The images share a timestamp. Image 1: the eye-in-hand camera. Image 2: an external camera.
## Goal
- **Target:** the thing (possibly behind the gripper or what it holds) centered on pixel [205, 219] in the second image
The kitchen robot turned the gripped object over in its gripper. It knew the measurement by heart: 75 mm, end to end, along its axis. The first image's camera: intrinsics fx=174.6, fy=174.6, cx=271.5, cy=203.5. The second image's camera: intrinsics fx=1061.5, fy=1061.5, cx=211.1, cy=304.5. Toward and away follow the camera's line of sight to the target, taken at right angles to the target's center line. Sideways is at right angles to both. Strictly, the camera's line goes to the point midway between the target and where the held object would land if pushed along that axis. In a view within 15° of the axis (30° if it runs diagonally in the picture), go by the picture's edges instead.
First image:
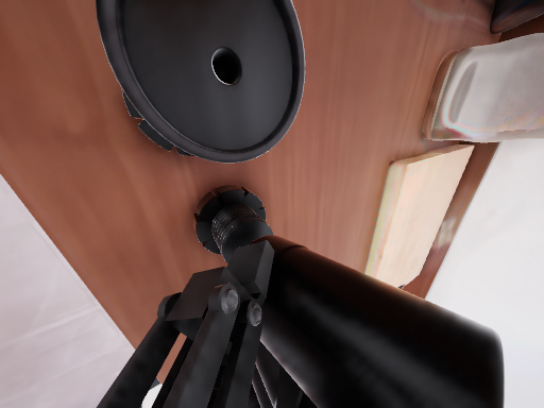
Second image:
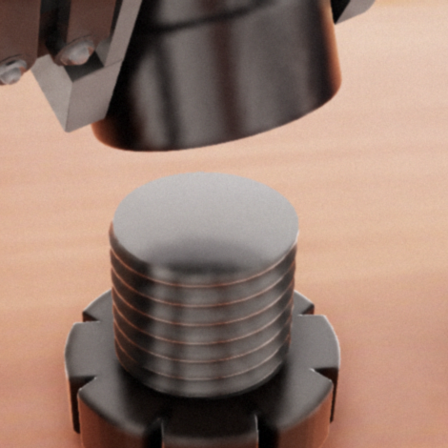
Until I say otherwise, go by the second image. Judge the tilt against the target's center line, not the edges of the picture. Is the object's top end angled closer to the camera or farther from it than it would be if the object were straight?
It's angled farther from the camera.
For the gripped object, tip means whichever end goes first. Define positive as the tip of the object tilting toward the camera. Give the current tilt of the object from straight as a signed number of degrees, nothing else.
10
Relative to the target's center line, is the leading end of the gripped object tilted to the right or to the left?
Right
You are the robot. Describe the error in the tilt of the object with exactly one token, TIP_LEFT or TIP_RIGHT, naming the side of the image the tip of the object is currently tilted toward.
TIP_RIGHT
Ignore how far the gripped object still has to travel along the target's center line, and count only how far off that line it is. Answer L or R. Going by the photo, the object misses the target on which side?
R
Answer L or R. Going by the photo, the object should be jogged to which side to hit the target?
L
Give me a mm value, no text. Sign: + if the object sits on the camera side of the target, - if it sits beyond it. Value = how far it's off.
2.3
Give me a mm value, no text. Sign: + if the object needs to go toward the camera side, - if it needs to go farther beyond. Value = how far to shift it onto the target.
-2.3
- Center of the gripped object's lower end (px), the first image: (263, 274)
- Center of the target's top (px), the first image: (249, 245)
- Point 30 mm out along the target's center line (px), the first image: (273, 277)
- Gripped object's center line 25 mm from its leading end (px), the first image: (299, 299)
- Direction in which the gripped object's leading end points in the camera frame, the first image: [-0.64, -0.12, 0.76]
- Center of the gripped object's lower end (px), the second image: (216, 105)
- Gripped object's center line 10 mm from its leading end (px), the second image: (204, 47)
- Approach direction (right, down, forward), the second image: [-0.01, 0.80, 0.61]
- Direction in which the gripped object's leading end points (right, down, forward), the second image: [0.20, 0.87, 0.45]
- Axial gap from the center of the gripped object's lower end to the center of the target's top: 24.6 mm
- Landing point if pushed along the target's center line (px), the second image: (214, 226)
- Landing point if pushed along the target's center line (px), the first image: (246, 248)
